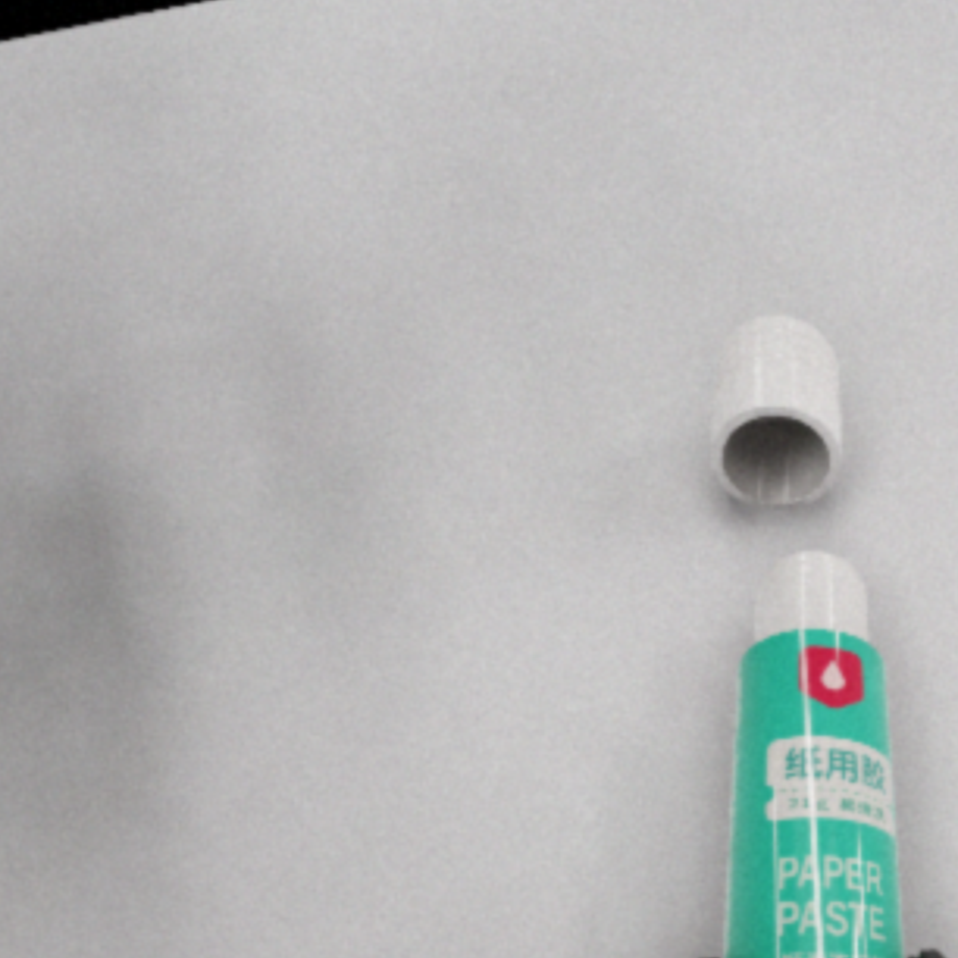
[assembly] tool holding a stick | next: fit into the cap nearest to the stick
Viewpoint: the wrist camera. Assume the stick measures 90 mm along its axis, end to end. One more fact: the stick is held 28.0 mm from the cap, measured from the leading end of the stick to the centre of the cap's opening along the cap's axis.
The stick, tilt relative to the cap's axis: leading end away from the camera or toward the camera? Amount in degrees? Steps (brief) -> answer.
Leading end at (811, 586)
50 mm back along its center line: (813, 847)
If it were straight, that would be at (813, 852)
The difference has a component of 4.6 px toward the camera
At about 2.03 px/mm, that's 4.6 / 2.03 = 2.3 mm
Its rear end leans asin(2.3 / 50) = 3° that way, so its leading end points away from the camera
So: away, 3°
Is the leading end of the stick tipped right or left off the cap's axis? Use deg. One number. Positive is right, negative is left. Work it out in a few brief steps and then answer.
Leading end at (811, 586)
50 mm back along its center line: (813, 847)
If it were straight, that would be at (813, 852)
The difference has a component of 1.0 px left
At about 6.66 px/mm, that's 1.0 / 6.66 = 0.2 mm
Its rear end leans asin(0.2 / 50) = 0° that way
So: 0
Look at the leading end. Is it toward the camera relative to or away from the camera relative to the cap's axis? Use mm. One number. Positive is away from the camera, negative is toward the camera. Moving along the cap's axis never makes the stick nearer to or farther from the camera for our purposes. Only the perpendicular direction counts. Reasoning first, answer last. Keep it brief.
Leading end at (811, 586), cap at (776, 462)
Gap along the axis ≈ 28.0 mm
Pushed straight in, it lands at (810, 471)
Its miss has a component of 8.1 px away from the camera
Scale that way ≈ 4.1 px/mm
Offset = 8.1 / 4.1 = 2.0 mm
So: 2.0
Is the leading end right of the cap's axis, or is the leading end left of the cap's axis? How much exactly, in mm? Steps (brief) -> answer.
Leading end at (811, 586), cap at (776, 462)
Gap along the axis ≈ 28.0 mm
Pushed straight in, it lands at (810, 471)
Its miss has a component of 34.0 px right
Scale that way ≈ 5.13 px/mm
Offset = 34.0 / 5.13 = 6.6 mm
So: right, 6.6 mm
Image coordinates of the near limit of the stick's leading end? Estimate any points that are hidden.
(812, 550)
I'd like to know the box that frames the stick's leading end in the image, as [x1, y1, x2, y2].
[762, 550, 859, 617]
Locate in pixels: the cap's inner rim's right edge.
(830, 463)
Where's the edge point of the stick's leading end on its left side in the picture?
(762, 585)
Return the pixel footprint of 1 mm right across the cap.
5.2
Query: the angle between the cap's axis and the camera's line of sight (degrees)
42°
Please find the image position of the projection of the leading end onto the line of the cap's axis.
(774, 578)
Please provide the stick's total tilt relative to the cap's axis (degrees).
3°
